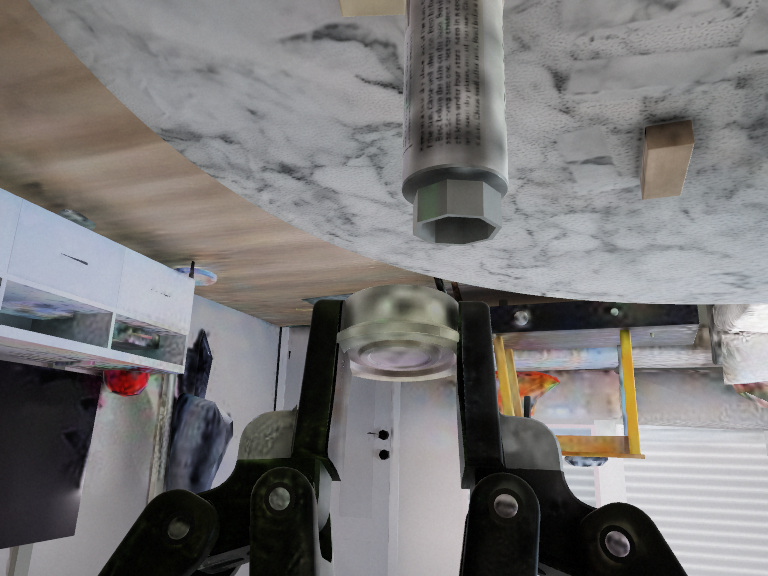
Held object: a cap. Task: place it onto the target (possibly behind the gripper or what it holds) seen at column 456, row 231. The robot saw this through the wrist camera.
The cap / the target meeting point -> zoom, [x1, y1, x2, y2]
[250, 60, 650, 460]
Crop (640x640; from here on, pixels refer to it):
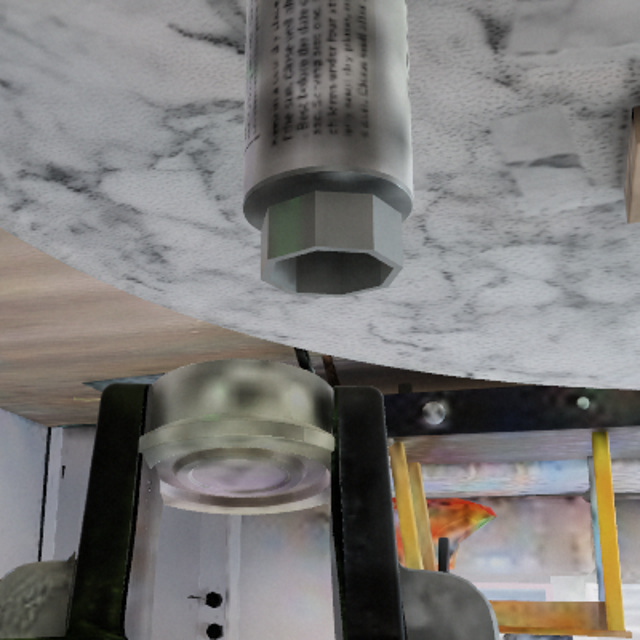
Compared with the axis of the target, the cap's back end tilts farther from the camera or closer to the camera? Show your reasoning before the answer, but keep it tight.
Leading end at (240, 398)
10 mm back along its center line: (239, 461)
If it were straight, that would be at (239, 463)
The difference has a component of 2.0 px closer to the camera
At about 1.16 px/mm, that's 2.0 / 1.16 = 1.7 mm
Its back end leans asin(1.7 / 10) = 10° that way, so its leading end points farther from the camera
=> Closer
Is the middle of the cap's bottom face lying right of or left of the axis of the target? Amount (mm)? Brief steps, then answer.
Leading end at (240, 398), target at (330, 274)
Gap along the axis ≈ 23.0 mm
Pushed straight on, it lands at (243, 257)
Its miss has a component of 86.7 px left
Scale that way ≈ 6.19 px/mm
Offset = 86.7 / 6.19 = 14.0 mm
=> Left, 14.0 mm
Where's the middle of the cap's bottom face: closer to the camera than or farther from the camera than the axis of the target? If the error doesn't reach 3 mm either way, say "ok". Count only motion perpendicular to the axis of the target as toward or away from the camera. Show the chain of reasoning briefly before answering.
Leading end at (240, 398), target at (330, 274)
Gap along the axis ≈ 23.0 mm
Pushed straight on, it lands at (243, 257)
Its miss has a component of 16.9 px closer to the camera
Scale that way ≈ 2.31 px/mm
Offset = 16.9 / 2.31 = 7.3 mm
=> Closer
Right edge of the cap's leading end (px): (336, 398)
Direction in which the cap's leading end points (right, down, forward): [0.03, -0.90, 0.43]
